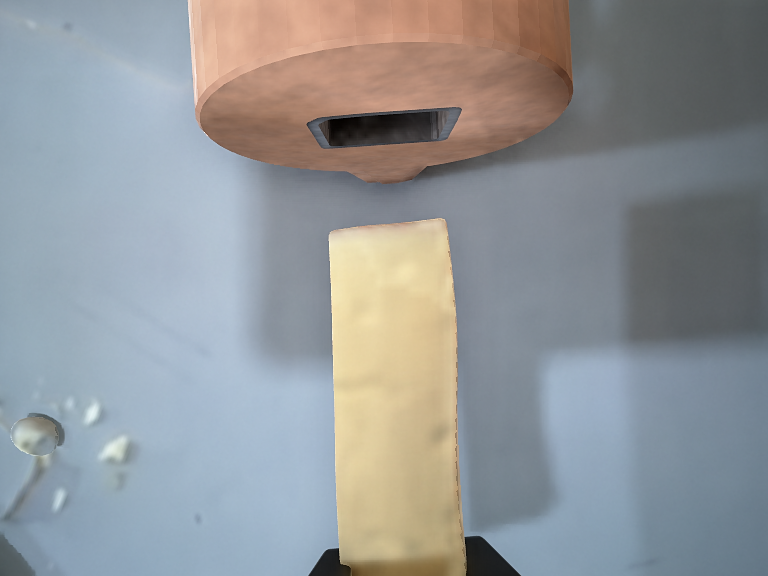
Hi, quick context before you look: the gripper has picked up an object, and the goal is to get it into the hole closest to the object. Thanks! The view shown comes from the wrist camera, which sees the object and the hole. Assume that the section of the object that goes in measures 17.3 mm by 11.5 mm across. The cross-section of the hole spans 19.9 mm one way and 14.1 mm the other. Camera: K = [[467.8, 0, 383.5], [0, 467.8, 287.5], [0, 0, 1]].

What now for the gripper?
Twist the object 7.8° clockwise, as seen from its back end. Move the object 10 mm to the far side. Then push it straight in.
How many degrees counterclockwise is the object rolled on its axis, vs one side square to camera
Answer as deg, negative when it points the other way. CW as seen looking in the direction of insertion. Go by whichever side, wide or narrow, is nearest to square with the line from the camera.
8.4
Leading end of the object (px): (390, 223)
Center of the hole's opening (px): (384, 130)
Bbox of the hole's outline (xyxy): [318, 111, 448, 146]
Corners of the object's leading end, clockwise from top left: (324, 223), (445, 212), (448, 222), (346, 232)
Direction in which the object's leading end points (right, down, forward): [-0.07, -1.00, -0.01]
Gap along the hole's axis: 16 mm
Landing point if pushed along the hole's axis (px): (383, 106)
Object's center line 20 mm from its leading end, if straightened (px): (399, 365)
